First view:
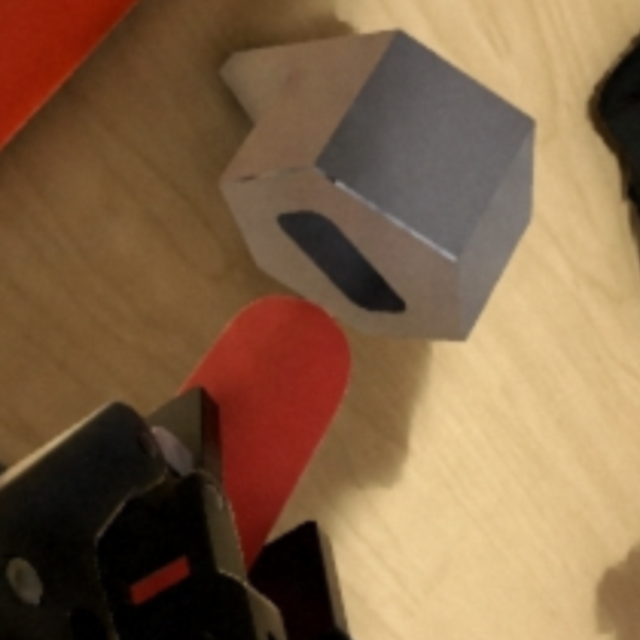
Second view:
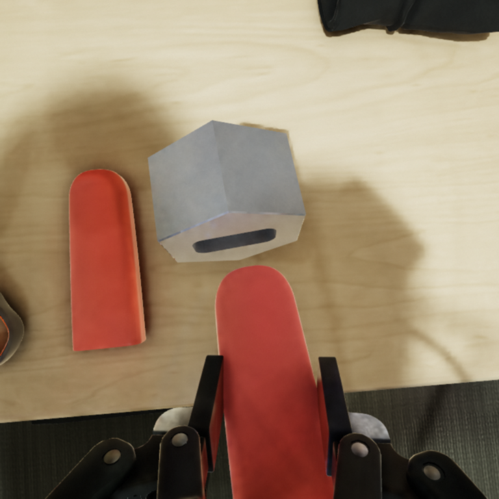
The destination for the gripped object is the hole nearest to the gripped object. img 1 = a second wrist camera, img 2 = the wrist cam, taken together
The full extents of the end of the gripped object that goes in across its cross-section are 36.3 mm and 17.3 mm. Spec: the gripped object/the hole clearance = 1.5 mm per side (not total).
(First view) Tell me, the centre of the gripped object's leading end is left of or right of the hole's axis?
right
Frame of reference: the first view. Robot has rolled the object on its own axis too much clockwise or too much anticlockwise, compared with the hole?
clockwise
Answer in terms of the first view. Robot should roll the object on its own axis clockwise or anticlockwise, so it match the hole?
anticlockwise
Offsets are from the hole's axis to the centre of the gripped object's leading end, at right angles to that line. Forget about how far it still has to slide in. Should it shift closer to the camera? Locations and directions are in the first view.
Yes
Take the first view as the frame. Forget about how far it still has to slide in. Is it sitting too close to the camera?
No
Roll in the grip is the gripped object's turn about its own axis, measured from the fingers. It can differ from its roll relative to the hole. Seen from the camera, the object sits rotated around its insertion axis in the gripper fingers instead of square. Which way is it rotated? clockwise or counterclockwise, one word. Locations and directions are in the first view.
clockwise
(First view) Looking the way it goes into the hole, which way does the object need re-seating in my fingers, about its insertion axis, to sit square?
Counterclockwise
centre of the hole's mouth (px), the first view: (342, 264)
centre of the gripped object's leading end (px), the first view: (317, 316)
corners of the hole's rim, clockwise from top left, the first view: (268, 214), (321, 208), (414, 313), (360, 311)
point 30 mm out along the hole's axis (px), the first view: (283, 363)
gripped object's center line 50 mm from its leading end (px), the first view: (210, 485)
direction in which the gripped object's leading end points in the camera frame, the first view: [0.52, -0.82, 0.25]
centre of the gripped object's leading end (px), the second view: (248, 268)
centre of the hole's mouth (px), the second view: (235, 241)
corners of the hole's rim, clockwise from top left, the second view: (189, 242), (277, 226), (275, 240), (197, 254)
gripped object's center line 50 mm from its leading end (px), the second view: (266, 379)
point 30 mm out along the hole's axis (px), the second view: (246, 304)
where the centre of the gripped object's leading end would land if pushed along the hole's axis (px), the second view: (243, 242)
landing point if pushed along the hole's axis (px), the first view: (342, 274)
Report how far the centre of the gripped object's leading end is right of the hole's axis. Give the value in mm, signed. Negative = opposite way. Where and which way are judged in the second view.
4
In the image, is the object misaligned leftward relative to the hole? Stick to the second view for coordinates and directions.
No
